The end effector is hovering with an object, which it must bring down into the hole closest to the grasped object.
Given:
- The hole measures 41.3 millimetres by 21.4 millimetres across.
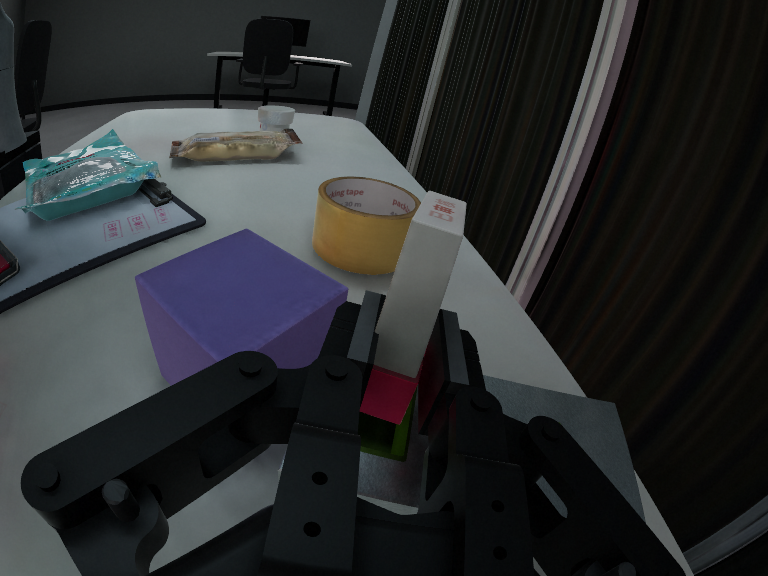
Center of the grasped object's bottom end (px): (387, 378)
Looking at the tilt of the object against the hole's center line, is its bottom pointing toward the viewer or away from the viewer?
Toward
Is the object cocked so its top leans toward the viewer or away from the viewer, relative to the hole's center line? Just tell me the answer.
Away
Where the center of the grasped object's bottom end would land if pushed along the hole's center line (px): (379, 403)
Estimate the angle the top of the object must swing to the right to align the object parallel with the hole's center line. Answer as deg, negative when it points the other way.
-1
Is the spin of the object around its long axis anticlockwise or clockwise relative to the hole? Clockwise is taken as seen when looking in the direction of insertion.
Clockwise
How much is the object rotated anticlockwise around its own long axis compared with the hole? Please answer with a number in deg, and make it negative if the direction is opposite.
-5
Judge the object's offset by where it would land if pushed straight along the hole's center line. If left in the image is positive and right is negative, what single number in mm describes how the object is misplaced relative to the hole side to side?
+1.8 mm
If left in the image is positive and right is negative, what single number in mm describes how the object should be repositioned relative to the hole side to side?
-1.8 mm
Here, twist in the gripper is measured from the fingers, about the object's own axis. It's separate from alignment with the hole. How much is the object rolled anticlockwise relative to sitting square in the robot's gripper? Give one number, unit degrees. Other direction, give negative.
-9
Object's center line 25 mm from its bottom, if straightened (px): (403, 326)
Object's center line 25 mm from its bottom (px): (406, 323)
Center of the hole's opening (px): (383, 404)
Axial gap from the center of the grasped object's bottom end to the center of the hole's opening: 15.0 mm
